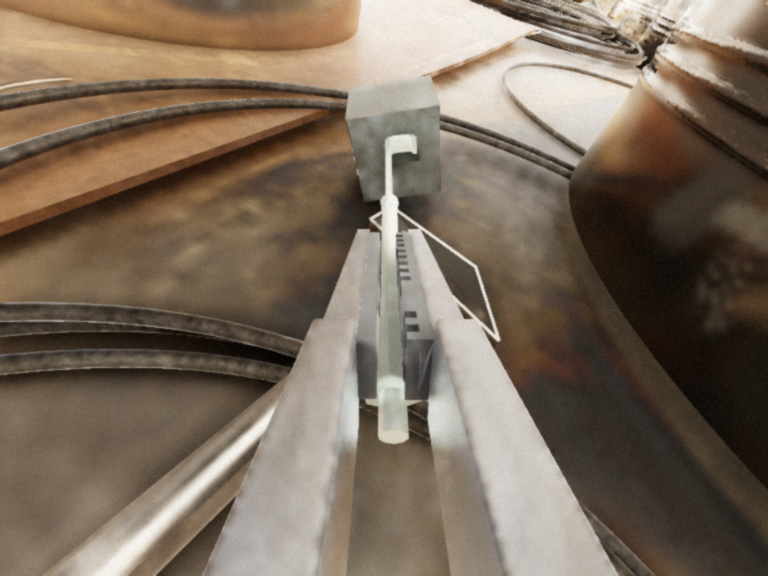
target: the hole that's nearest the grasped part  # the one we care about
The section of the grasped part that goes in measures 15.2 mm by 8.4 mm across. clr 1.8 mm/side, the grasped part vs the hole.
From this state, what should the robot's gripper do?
Tilt the grasped part's tail end 8.4 degrees away from the viewer, pivoting on its leading end. Move the grasped part 6.5 mm away from the viewer. Then slide it straight in.
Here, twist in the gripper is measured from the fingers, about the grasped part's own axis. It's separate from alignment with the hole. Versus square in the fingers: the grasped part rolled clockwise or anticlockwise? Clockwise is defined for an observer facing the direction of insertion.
anticlockwise
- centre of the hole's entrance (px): (402, 152)
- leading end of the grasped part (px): (400, 143)
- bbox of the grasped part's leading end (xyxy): [388, 132, 413, 152]
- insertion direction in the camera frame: [-0.02, -0.76, 0.64]
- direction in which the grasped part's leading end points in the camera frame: [0.00, -0.66, 0.75]
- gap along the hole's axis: 2.7 mm
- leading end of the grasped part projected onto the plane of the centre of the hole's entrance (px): (400, 140)
